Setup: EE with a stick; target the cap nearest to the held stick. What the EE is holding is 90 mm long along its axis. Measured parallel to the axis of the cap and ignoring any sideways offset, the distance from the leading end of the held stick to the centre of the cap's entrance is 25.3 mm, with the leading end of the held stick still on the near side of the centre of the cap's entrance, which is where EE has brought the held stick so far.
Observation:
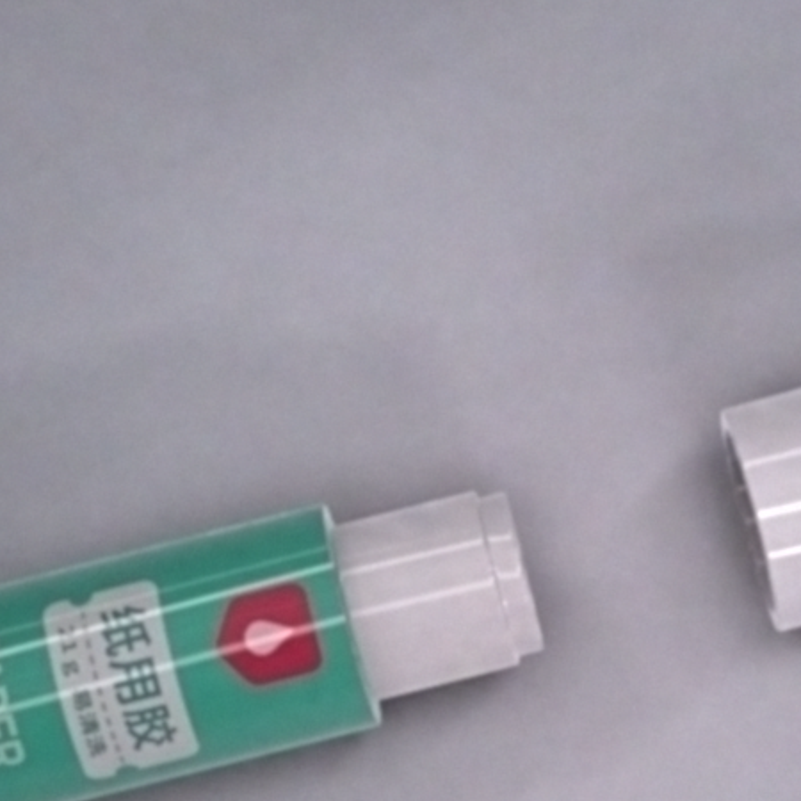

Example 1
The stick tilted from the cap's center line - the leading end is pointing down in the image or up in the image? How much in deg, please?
0°
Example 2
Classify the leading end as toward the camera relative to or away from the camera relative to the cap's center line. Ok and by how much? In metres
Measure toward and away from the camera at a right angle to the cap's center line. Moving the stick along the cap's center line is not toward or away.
Unclear from this view: somewhere between 0.013 m toward and 0.000 m. A closer look or another angle would help.
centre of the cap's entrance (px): [749, 521]
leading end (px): [524, 570]
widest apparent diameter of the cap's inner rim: 190 px
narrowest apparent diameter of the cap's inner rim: 12 px
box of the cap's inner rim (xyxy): [725, 429, 774, 613]
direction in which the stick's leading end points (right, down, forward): [0.97, -0.25, 0.00]
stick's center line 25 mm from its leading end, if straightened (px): [301, 628]
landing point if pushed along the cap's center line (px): [749, 512]
